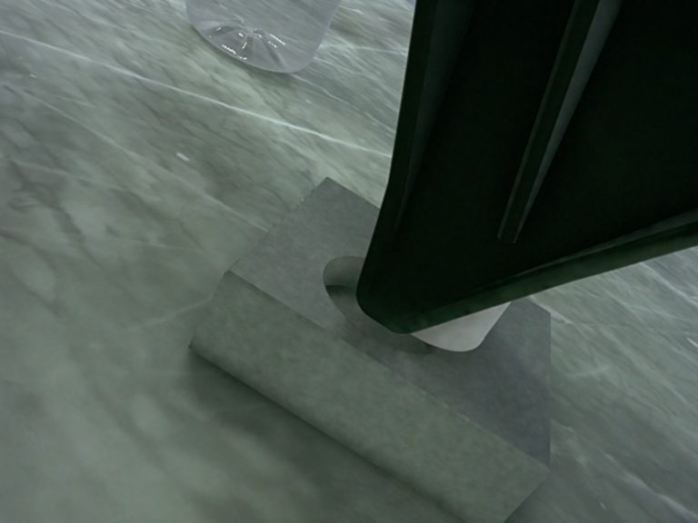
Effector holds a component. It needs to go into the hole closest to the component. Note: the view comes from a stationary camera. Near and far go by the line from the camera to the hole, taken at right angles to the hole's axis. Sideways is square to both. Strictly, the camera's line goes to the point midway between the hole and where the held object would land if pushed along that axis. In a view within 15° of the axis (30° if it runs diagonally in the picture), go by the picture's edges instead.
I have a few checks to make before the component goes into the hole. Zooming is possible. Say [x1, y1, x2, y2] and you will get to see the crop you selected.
[240, 180, 520, 460]
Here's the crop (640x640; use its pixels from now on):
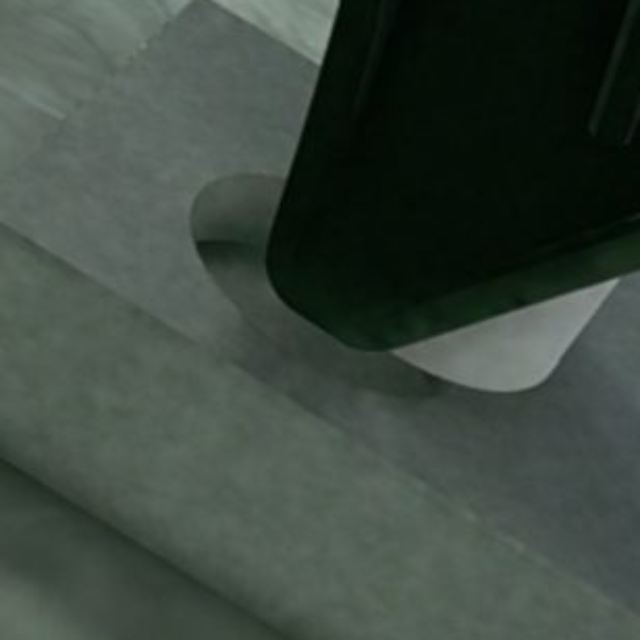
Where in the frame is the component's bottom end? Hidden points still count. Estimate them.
(422,279)
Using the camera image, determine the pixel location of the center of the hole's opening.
(337,279)
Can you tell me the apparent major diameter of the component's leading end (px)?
312 px
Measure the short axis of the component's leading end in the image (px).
144 px
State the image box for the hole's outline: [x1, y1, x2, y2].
[190, 174, 479, 398]
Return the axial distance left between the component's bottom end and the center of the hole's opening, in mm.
2.6 mm
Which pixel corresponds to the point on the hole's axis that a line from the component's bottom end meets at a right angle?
(351,258)
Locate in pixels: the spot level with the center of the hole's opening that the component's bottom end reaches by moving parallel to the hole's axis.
(408,299)
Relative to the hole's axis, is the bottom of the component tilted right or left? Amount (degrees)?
0°
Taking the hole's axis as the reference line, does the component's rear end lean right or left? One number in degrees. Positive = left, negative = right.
0
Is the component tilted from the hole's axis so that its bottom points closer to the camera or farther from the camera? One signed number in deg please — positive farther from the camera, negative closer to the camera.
+1
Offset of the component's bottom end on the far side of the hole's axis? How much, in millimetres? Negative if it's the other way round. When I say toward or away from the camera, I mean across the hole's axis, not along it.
+4.7
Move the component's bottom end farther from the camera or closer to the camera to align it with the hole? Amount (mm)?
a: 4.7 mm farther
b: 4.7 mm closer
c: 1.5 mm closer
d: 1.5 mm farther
b
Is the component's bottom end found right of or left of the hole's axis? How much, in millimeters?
right, 6.7 mm
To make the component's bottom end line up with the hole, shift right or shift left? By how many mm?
left, 6.7 mm
